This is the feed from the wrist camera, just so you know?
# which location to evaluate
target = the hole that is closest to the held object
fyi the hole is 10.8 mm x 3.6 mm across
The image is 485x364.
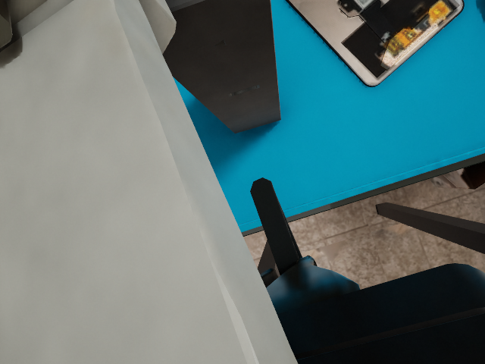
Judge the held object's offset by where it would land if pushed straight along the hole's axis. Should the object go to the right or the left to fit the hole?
It should go to the right.

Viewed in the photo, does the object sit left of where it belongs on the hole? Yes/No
Yes

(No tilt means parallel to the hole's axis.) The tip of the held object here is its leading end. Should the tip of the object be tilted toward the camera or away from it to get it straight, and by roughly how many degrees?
Toward the camera, 6°

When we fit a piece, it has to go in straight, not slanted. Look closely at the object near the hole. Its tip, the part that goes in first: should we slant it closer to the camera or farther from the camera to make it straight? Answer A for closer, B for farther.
A

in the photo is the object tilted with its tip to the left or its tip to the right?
left

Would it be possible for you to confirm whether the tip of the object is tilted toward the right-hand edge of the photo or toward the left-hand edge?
It is tilted toward the left-hand edge.

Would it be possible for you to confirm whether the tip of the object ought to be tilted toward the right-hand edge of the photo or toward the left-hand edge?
It ought to be tilted toward the right-hand edge.
